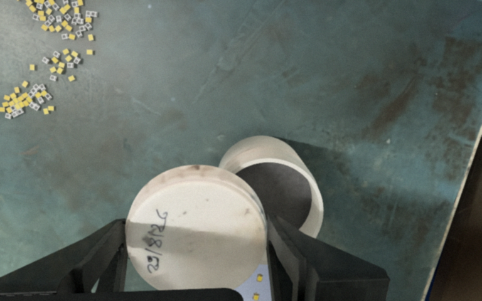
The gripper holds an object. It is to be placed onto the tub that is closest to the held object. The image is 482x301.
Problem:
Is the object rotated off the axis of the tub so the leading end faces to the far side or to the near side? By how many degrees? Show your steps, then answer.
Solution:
If it were straight, the object would be seen about 20° from end-on
It's seen about 32° from end-on
Its tail end leans 32 - 20 = 12° to the far side, so its leading end points to the near side
Answer: Near side, 12 deg
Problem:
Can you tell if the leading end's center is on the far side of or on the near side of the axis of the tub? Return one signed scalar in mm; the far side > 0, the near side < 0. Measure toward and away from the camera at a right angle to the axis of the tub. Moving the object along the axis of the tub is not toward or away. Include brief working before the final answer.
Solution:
Leading end at [197, 225], tub at [268, 212]
Gap along the axis ≈ 7.9 mm
Pushed straight on, it lands at [198, 219]
Its miss has a component of 8.1 px to the far side
Scale that way ≈ 2.0 px/mm
Offset = 8.1 / 2.0 = 4.0 mm
Answer: 4.0
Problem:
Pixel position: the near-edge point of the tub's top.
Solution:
[269, 157]
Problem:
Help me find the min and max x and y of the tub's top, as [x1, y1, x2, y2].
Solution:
[212, 158, 322, 264]
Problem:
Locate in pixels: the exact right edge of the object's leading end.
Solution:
[264, 224]
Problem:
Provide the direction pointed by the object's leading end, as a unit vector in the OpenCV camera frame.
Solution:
[-0.07, -0.39, 0.92]
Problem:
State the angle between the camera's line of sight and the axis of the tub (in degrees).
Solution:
19 deg
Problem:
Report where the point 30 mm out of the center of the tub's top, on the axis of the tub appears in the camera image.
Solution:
[272, 235]
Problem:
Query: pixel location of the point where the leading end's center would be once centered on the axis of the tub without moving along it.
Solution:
[269, 218]
